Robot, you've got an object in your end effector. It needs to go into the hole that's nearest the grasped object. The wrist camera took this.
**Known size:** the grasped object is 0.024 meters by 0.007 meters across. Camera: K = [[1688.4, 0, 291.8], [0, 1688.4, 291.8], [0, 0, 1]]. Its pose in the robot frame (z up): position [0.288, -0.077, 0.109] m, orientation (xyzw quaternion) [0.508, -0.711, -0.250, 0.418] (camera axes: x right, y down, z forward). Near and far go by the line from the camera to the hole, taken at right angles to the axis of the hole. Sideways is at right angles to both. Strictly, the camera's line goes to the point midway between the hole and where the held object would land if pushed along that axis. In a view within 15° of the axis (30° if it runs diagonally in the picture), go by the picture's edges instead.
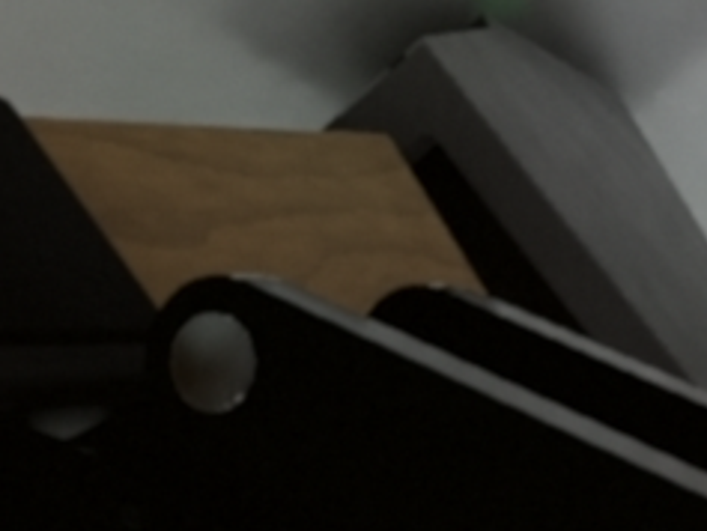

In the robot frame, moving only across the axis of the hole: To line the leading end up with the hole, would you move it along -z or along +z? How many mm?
+z, 2 mm

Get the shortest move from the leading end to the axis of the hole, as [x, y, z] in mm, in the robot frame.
[-1.2, 0.1, 1.7]

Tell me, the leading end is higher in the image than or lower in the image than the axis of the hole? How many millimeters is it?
Higher, 2 mm

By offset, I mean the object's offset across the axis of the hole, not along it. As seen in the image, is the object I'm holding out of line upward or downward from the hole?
upward

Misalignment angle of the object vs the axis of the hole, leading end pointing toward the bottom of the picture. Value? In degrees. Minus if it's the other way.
7

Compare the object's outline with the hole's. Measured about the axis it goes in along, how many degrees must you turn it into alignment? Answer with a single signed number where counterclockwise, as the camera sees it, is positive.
+4 degrees

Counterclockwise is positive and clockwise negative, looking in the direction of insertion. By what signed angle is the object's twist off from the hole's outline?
-4°

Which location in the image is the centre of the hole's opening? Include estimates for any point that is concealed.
(477, 266)

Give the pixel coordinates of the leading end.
(427, 266)

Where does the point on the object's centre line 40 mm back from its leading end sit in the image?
(194, 295)

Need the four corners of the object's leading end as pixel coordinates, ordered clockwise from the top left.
(328, 175), (387, 130), (531, 362), (467, 404)

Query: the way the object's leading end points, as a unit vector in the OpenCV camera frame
[0.46, -0.06, 0.89]

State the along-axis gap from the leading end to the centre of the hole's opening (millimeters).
12 mm

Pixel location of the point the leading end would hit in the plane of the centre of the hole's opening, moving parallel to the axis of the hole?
(471, 245)

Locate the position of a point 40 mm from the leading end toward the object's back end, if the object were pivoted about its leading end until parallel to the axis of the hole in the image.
(220, 367)
